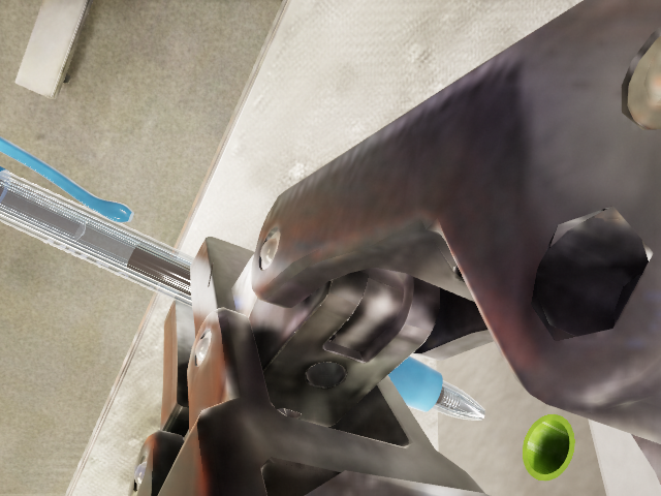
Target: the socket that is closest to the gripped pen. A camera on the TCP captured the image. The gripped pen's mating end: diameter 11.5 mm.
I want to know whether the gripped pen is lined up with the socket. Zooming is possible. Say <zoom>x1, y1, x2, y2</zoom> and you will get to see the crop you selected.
<zoom>360, 236, 620, 496</zoom>
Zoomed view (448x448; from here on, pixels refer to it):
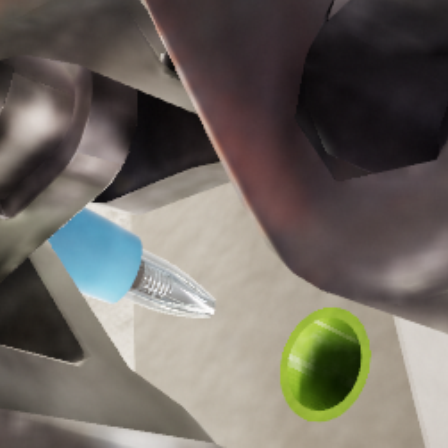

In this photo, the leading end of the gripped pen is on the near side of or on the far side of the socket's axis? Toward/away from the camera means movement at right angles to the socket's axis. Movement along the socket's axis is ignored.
near side

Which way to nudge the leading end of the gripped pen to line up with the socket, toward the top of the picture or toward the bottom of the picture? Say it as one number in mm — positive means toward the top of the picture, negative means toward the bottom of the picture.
0.0

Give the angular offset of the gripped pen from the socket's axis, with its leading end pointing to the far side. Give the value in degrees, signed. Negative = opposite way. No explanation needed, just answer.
-9
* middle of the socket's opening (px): (323, 363)
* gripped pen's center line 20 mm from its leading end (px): (78, 247)
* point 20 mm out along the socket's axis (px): (214, 310)
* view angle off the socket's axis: 47 degrees
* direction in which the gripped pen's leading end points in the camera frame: [0.89, 0.43, 0.15]
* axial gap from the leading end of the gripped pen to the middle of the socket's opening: 22.2 mm
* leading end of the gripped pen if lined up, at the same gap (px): (202, 304)
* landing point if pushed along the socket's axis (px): (331, 367)
